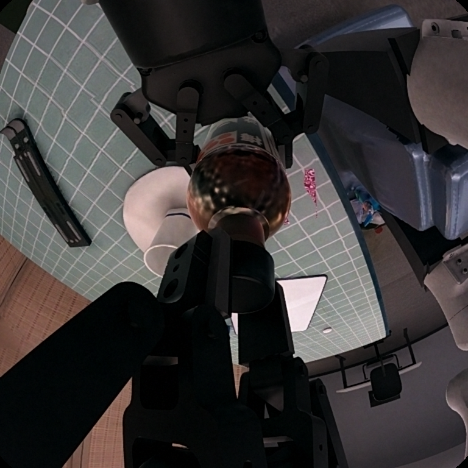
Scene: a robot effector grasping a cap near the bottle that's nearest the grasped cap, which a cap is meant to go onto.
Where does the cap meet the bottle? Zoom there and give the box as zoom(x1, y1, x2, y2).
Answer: zoom(180, 210, 300, 330)
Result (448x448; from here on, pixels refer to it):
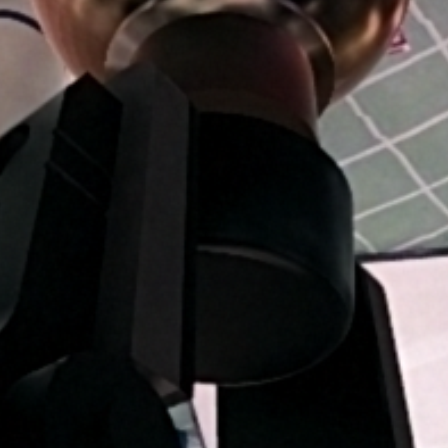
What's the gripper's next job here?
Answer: Swing the cap's rear end 5° to the right, pivoting on its leading end. Then slide it straight on.
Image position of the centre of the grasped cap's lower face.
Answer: (221, 205)
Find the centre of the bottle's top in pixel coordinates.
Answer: (218, 164)
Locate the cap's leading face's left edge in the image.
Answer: (92, 196)
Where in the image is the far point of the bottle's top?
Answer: (218, 227)
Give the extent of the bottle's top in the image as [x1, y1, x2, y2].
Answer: [116, 89, 321, 226]
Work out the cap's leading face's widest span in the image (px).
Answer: 262
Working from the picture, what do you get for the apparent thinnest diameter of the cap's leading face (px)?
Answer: 169
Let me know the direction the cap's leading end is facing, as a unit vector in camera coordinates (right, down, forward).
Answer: [0.10, -0.67, 0.74]
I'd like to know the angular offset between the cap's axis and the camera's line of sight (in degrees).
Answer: 50
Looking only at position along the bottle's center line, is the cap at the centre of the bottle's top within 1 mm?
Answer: no
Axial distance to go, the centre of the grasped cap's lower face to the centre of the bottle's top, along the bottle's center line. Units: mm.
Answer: 6.3 mm
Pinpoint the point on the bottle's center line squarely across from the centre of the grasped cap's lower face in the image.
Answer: (218, 204)
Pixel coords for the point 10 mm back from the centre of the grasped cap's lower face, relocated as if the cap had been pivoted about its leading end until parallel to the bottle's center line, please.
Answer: (221, 276)
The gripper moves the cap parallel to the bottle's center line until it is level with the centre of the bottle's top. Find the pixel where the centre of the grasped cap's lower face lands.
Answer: (221, 165)
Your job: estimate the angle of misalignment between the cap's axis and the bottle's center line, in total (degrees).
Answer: 5
